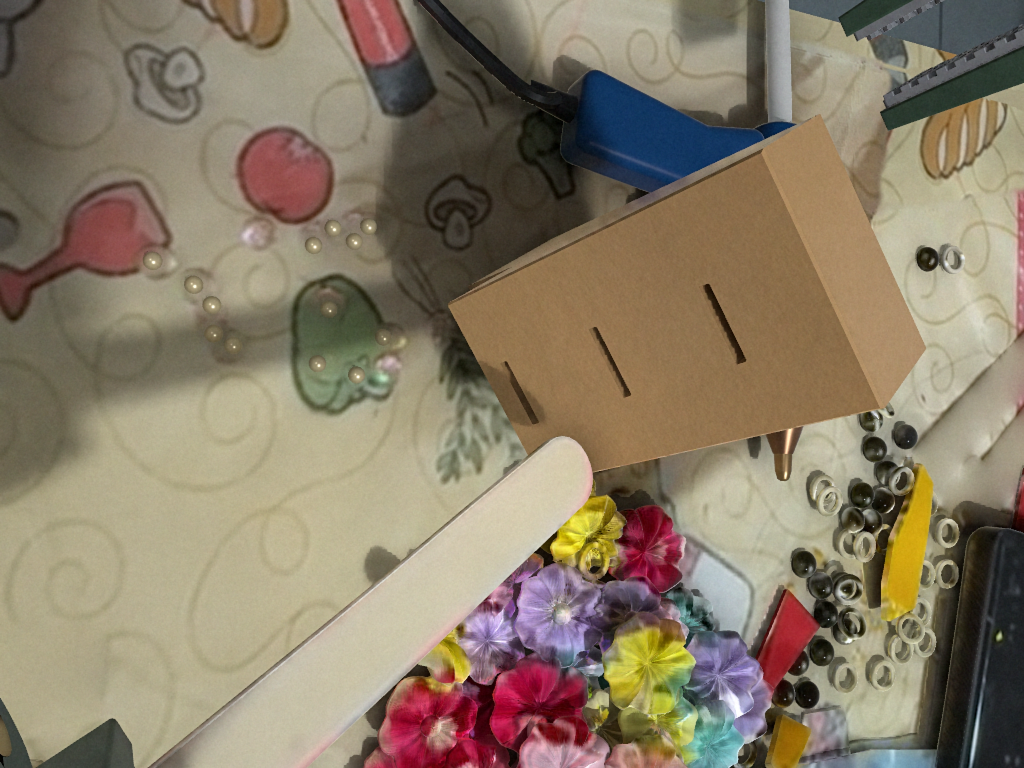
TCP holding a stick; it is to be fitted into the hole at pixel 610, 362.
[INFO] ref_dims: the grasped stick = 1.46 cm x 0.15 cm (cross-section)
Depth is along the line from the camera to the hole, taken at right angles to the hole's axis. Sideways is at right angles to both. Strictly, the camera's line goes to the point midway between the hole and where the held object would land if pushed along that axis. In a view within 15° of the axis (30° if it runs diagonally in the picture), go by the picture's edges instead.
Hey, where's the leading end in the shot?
[584, 455]

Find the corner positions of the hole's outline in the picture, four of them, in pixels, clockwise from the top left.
[588, 329], [596, 326], [631, 395], [623, 397]

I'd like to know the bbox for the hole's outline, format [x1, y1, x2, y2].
[588, 326, 631, 397]

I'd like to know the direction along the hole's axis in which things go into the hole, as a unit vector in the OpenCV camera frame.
[0.60, -0.43, 0.68]

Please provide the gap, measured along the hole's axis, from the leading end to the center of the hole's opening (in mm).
8.1

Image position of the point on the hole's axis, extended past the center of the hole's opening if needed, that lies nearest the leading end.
[587, 380]

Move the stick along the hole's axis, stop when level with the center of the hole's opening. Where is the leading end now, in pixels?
[606, 436]

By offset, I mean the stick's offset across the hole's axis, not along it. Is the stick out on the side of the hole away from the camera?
Yes

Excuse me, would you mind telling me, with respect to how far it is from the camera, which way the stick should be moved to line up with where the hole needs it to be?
Nearer the camera

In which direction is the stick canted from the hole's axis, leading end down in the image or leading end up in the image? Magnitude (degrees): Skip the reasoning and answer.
0.2° down
